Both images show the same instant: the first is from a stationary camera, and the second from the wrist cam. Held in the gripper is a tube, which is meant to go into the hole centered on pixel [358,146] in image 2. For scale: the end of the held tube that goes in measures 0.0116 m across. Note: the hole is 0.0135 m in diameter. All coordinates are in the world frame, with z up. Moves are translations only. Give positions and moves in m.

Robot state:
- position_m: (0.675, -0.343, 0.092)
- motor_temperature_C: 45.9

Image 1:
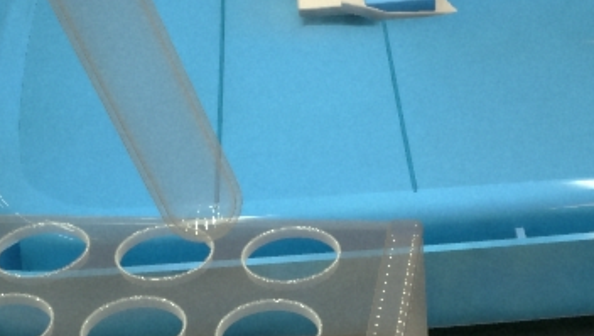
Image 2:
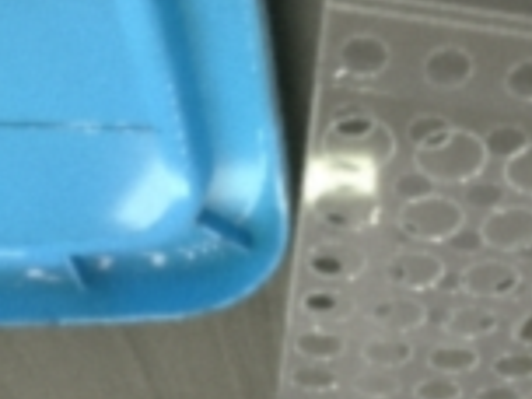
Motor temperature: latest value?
45.9 C

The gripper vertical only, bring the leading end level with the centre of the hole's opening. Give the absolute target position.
(0.675, -0.343, 0.086)
